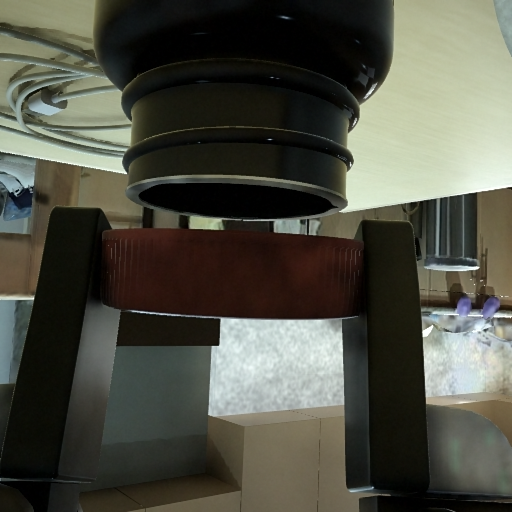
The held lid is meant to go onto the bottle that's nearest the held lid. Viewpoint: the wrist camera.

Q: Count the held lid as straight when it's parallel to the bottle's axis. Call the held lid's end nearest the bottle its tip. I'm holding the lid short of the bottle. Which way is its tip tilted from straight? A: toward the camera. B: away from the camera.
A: A

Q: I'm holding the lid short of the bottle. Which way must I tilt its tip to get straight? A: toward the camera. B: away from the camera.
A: B

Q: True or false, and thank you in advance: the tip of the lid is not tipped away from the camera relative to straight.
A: True
